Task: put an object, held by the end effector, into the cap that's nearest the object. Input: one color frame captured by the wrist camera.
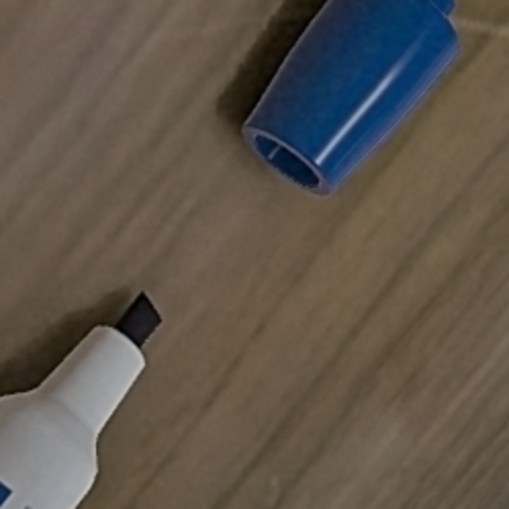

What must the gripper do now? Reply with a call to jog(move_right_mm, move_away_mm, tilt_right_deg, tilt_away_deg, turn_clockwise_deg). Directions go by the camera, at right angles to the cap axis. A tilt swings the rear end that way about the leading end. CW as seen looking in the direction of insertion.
jog(3.0, -3.2, 0, 17, 0)
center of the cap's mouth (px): (286, 161)
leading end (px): (151, 296)
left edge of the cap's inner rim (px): (254, 138)
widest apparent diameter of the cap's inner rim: 78 px
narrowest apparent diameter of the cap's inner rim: 21 px
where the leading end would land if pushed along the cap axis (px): (264, 153)
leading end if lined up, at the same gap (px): (170, 307)
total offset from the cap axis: 4.4 mm
